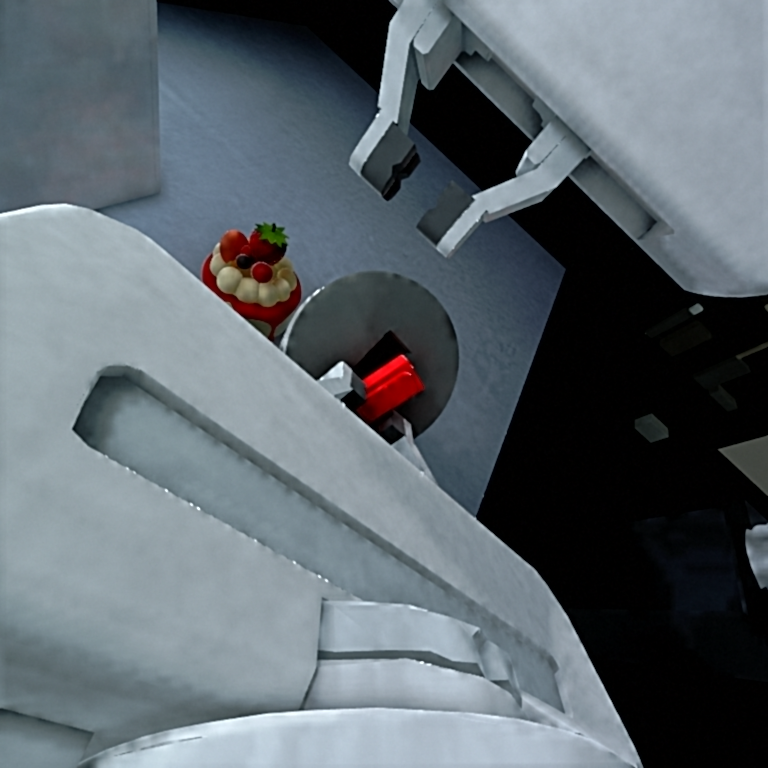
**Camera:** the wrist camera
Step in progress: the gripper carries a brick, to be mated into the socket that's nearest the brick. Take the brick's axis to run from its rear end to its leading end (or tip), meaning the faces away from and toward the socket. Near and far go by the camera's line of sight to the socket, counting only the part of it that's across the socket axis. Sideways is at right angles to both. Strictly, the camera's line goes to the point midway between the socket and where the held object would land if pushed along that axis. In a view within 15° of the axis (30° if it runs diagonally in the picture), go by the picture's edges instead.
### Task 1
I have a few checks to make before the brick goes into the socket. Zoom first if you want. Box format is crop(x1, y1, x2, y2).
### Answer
crop(310, 320, 470, 480)
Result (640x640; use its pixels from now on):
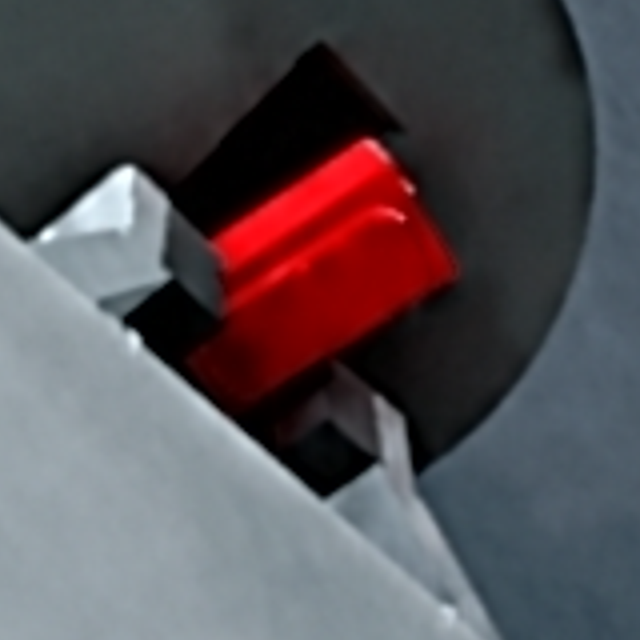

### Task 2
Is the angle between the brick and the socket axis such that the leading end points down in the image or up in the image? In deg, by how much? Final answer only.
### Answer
Up, 10 degrees

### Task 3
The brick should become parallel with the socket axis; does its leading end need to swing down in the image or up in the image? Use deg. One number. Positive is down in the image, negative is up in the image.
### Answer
10

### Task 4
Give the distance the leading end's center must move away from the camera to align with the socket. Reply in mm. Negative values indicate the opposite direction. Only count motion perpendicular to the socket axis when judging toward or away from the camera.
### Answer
-4

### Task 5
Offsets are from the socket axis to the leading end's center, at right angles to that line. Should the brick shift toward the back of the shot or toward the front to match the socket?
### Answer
Toward the front

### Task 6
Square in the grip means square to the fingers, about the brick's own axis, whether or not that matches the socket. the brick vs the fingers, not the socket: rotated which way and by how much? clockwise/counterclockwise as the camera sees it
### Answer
clockwise, 12°

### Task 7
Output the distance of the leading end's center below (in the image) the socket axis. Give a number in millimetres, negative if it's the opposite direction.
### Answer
8

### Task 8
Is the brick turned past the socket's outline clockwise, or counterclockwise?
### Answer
clockwise

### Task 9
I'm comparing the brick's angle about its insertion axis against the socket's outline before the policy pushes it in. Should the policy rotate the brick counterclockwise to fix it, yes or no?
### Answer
Yes.

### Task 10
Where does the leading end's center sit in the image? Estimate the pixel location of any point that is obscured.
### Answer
(289, 264)

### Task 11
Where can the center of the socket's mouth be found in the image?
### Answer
(276, 182)

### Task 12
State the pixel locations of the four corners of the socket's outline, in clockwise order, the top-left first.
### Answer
(321, 37), (410, 133), (232, 324), (135, 232)

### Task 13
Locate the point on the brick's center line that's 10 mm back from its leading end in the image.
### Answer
(309, 295)

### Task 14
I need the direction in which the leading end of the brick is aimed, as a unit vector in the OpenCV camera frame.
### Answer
[-0.23, -0.34, 0.91]

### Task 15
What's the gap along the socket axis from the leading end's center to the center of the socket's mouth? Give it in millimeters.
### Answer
6 mm

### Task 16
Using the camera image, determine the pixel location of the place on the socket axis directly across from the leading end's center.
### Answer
(290, 188)

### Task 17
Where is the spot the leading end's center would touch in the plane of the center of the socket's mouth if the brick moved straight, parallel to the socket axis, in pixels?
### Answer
(275, 256)

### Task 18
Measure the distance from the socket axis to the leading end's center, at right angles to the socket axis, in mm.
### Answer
9 mm
